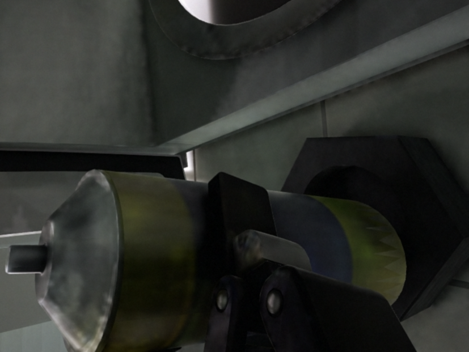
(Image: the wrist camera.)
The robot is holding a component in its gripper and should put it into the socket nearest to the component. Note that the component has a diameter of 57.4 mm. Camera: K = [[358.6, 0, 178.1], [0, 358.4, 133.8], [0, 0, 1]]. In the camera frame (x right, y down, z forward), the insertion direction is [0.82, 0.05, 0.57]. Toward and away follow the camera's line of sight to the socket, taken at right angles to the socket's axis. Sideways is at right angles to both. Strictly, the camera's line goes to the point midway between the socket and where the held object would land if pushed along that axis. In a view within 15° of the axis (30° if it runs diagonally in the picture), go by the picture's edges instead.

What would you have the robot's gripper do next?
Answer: Swing the component's rear end 7° toward the bottom of the picture, pivoting on its leading end. Move the component 18 mm toward the top of the picture and 3 mm further from the camera. Then slide it straight in.
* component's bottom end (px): (348, 255)
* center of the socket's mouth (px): (346, 219)
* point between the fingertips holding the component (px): (193, 218)
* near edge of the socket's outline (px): (401, 206)
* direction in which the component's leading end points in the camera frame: [0.84, 0.17, 0.51]
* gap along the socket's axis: 15 mm
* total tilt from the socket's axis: 7°
